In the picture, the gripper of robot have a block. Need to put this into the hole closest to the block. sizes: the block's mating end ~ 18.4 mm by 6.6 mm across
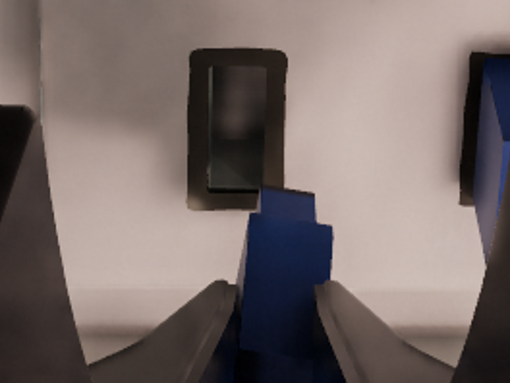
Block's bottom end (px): [273, 261]
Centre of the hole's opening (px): [236, 130]
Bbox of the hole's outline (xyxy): [206, 65, 267, 194]
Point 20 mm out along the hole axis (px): [230, 242]
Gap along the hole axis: 15 mm
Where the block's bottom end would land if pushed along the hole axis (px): [274, 175]
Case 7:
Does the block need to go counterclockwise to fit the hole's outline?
Yes
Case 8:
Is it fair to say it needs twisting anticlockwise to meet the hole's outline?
Yes
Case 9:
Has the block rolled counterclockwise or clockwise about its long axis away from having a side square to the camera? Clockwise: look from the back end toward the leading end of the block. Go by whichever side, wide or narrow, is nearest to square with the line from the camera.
Clockwise
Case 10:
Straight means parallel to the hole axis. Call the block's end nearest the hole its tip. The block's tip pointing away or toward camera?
away
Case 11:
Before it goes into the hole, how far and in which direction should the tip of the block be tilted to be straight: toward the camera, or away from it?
12.5° toward the camera
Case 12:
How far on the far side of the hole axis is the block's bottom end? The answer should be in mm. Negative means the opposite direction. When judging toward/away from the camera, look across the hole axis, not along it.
7
